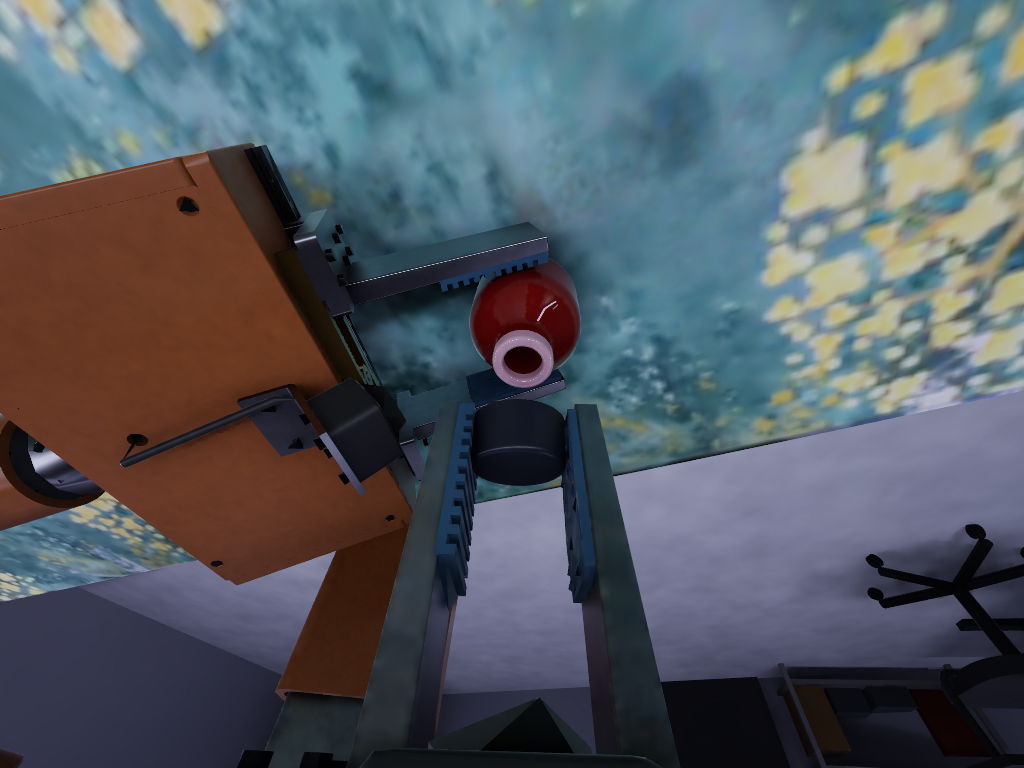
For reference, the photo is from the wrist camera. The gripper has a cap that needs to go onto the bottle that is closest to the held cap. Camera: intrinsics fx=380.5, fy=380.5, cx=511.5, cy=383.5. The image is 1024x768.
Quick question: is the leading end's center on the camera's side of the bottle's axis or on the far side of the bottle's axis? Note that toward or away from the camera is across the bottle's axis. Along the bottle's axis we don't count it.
camera's side
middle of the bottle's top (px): (522, 364)
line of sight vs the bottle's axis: 35.4°
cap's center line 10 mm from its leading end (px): (517, 456)
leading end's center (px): (518, 423)
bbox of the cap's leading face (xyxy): [472, 398, 564, 443]
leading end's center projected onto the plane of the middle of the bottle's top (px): (522, 357)

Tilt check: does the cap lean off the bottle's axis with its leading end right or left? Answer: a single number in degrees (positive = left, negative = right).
1.9

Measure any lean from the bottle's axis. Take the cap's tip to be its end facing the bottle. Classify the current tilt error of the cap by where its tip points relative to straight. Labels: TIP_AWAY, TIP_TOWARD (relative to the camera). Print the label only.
TIP_TOWARD

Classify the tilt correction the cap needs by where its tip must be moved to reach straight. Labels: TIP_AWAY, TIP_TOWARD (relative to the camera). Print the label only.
TIP_AWAY
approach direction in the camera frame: [0.06, -0.62, 0.78]
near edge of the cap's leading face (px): (520, 398)
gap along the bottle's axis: 32.7 mm
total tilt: 16.7°
